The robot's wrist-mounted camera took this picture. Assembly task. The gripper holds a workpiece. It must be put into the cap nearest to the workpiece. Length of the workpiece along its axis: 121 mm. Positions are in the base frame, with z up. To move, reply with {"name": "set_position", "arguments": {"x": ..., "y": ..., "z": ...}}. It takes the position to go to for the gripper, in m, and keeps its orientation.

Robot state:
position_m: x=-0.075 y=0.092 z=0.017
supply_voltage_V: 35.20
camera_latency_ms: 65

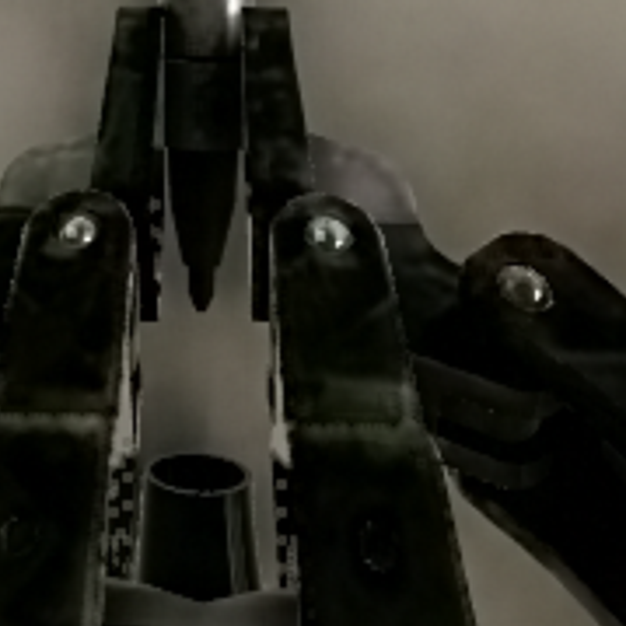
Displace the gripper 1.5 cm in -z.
{"name": "set_position", "arguments": {"x": -0.075, "y": 0.092, "z": 0.002}}
